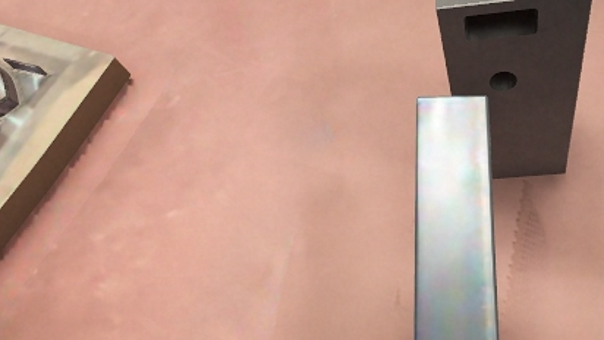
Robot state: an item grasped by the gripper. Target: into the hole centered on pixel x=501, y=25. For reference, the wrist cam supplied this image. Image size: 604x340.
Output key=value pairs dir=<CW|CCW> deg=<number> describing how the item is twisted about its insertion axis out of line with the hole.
dir=CW deg=6.8

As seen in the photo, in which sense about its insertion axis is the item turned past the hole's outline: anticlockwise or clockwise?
clockwise

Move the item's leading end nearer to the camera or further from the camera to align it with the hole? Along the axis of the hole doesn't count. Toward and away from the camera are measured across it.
Nearer

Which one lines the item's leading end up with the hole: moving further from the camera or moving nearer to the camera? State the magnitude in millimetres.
Nearer, 4 mm

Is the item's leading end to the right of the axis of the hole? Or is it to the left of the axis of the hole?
Left

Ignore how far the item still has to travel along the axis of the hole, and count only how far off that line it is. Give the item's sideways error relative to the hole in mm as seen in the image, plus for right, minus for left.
-14 mm

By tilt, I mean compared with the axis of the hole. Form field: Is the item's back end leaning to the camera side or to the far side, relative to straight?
The back end leans 3.9° to the far side.

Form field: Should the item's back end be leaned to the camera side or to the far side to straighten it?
The back end should be leaned 3.9° to the camera side.
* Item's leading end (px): (452, 103)
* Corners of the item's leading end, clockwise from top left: (415, 94), (488, 93), (487, 111), (417, 112)
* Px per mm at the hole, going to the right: 3.5
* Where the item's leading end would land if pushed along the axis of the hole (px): (451, 39)
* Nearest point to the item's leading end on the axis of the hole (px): (505, 90)
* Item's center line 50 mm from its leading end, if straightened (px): (455, 271)
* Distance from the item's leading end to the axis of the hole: 15 mm
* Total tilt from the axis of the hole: 3.9 degrees
